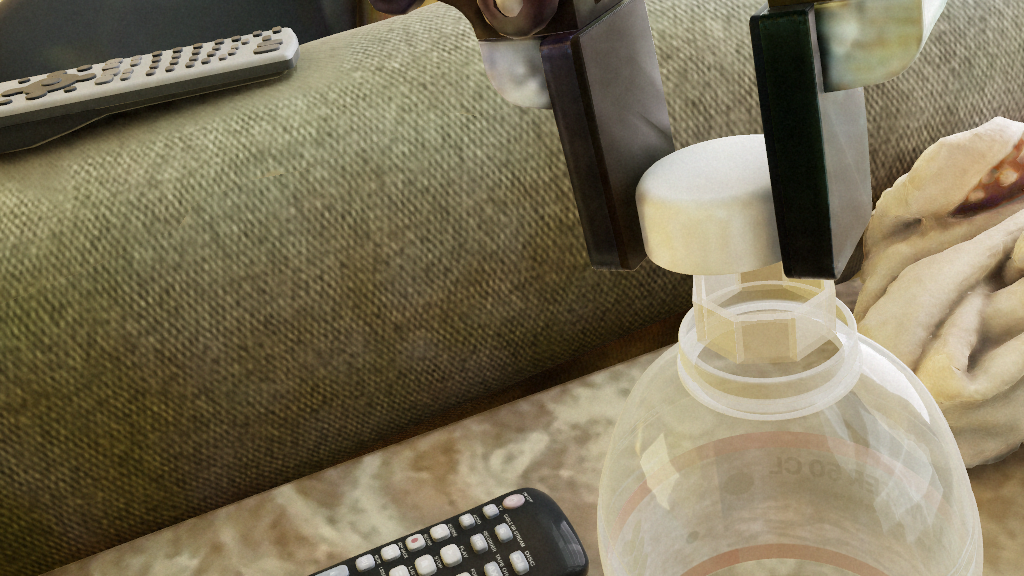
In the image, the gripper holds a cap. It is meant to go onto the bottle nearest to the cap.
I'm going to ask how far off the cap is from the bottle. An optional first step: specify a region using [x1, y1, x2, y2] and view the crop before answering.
[560, 80, 900, 420]
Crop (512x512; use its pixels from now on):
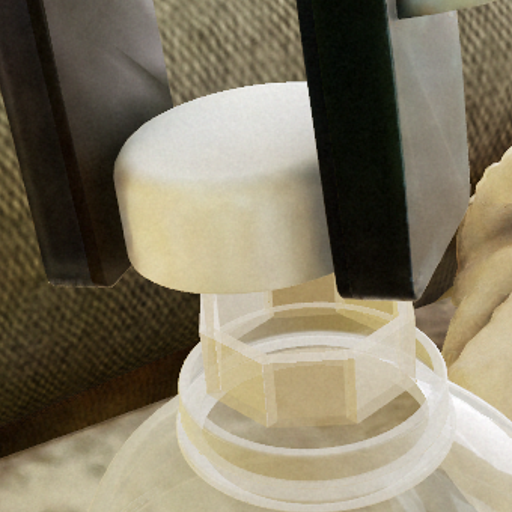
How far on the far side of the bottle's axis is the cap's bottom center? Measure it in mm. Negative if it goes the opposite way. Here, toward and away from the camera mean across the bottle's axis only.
+6
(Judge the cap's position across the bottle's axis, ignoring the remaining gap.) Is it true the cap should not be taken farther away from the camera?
Yes
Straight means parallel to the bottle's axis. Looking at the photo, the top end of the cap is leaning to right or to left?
left
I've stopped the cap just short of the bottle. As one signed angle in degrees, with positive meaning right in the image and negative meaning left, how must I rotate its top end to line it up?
4.1°
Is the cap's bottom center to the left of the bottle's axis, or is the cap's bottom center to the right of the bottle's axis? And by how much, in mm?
4 mm left
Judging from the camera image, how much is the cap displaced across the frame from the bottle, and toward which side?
4 mm toward the left
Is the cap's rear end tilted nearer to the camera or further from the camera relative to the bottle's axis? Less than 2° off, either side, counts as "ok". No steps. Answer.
Further
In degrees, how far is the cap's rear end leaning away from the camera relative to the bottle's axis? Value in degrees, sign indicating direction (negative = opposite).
+4.7
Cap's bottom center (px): (260, 229)
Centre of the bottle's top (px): (303, 300)
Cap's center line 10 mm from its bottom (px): (244, 138)
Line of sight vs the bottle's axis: 56.2°
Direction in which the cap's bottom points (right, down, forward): [0.26, 0.86, 0.44]
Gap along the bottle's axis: 5 mm
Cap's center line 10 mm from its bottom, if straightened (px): (252, 140)
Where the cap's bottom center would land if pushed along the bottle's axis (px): (263, 272)
